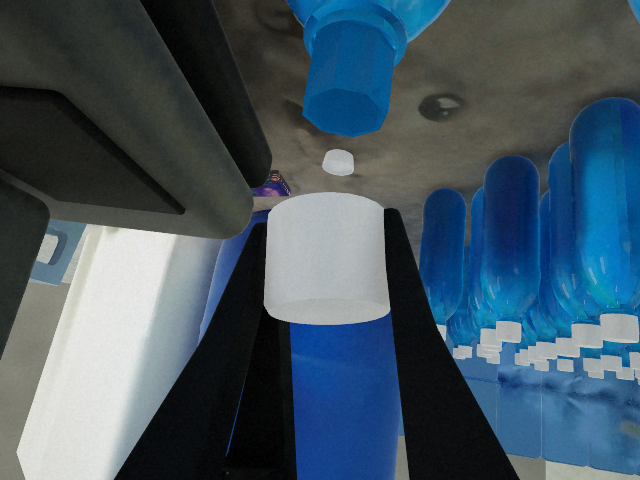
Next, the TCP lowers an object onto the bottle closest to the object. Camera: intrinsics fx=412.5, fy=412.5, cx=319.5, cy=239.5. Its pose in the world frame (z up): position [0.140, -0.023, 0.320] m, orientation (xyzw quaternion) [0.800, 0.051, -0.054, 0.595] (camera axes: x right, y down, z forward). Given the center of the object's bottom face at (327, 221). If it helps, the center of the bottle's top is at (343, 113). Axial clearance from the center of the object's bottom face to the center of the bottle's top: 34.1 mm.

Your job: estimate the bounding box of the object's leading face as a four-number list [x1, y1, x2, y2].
[267, 192, 387, 243]

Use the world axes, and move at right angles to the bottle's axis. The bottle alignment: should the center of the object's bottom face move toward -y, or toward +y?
-y

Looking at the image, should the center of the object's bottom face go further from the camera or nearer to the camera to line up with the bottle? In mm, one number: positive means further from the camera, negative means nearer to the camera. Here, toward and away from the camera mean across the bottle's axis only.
2.5

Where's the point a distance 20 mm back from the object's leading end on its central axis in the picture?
(328, 296)

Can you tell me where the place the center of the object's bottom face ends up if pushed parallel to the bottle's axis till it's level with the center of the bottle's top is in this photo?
(344, 108)

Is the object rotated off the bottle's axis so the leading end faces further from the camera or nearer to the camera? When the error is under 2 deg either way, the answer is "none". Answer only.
Further

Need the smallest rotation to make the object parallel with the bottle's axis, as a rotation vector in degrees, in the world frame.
[6, -9, 0]

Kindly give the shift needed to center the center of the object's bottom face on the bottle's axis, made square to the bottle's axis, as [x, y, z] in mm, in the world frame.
[0.0, -2.5, 0.0]

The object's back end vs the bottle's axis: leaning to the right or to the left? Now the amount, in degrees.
Right, 9 deg

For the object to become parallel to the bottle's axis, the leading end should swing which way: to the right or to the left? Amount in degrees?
Right, 9 deg

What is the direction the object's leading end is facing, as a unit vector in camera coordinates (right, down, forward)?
[-0.01, -0.92, 0.38]

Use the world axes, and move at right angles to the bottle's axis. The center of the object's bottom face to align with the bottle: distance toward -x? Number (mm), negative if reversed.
0.0

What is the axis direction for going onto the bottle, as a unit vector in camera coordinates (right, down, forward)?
[0.15, -0.95, 0.29]

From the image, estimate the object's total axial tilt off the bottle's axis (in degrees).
10 deg
